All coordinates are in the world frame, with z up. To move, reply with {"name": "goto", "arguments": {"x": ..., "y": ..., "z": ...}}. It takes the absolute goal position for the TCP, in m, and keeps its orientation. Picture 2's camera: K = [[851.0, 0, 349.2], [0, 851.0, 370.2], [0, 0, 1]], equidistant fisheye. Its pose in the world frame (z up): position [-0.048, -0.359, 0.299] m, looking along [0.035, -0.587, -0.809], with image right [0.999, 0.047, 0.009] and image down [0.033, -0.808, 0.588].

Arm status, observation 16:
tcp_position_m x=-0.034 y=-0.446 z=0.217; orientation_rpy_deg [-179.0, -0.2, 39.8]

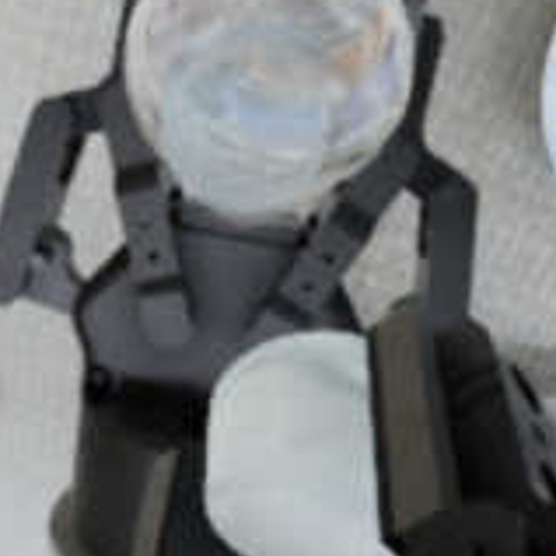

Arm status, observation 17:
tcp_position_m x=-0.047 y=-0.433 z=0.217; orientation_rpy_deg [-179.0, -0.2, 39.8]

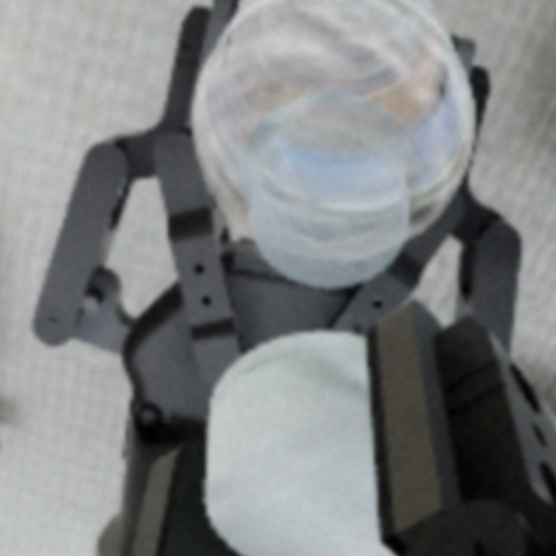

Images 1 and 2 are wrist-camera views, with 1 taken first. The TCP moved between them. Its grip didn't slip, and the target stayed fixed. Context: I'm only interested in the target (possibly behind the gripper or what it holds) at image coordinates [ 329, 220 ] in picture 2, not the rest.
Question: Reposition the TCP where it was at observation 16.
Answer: {"name": "goto", "arguments": {"x": -0.034, "y": -0.446, "z": 0.217}}
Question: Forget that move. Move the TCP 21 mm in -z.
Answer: {"name": "goto", "arguments": {"x": -0.047, "y": -0.433, "z": 0.196}}
